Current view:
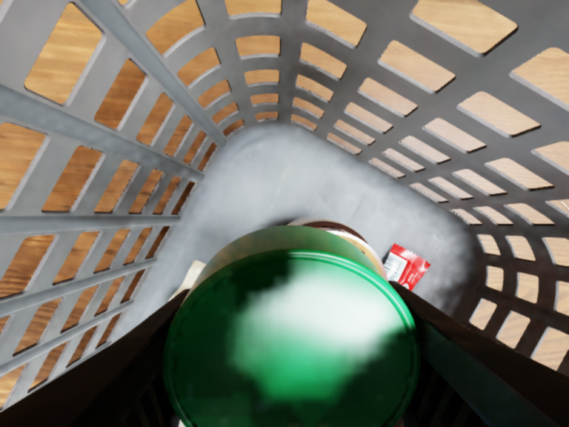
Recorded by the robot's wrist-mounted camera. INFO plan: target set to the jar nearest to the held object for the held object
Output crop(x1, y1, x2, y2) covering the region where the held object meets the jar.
crop(90, 117, 400, 427)
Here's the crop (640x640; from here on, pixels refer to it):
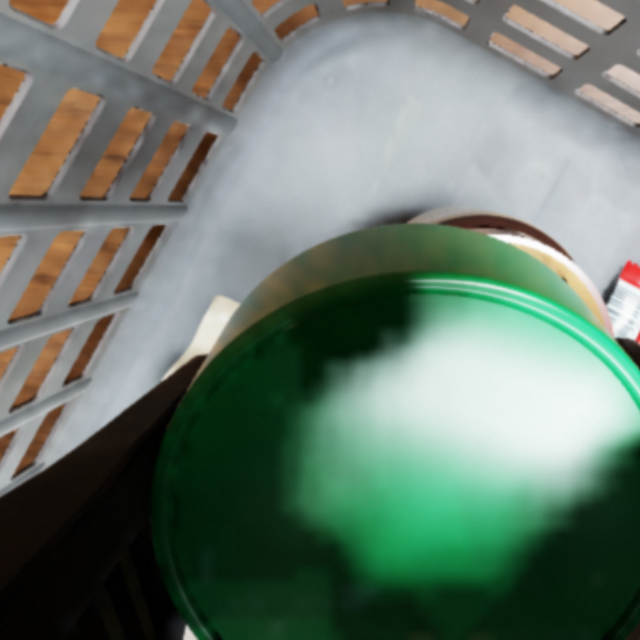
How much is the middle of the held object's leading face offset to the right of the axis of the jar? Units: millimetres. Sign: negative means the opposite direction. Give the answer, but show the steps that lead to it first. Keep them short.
Leading end at (412, 426), jar at (494, 356)
Gap along the axis ≈ 44.4 mm
Pushed straight on, it lands at (405, 343)
Its miss has a component of 80.5 px left
Scale that way ≈ 4.13 px/mm
Offset = 80.5 / 4.13 = 19.5 mm
Final answer: -19.5
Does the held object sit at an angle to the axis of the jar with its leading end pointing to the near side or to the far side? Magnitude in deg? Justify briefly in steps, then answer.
If it were straight, the held object would be seen about 25° from end-on
It's seen about 35° from end-on
Its tail end leans 35 - 25 = 10° to the far side, so its leading end points to the near side
Final answer: Near side, 10°
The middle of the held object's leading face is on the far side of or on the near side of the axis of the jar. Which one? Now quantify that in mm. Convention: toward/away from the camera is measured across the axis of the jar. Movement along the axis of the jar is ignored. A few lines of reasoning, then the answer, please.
Leading end at (412, 426), jar at (494, 356)
Gap along the axis ≈ 44.4 mm
Pushed straight on, it lands at (405, 343)
Its miss has a component of 41.2 px to the near side
Scale that way ≈ 4.09 px/mm
Offset = 41.2 / 4.09 = 10.1 mm
Final answer: Near side, 10.1 mm
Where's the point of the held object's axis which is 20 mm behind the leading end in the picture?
(420, 525)
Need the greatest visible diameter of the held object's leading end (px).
419 px
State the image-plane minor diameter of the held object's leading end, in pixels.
374 px
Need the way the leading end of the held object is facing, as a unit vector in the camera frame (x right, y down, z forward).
[-0.03, -0.21, 0.98]
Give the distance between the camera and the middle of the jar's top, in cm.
14.0 cm
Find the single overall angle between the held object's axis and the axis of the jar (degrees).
10°
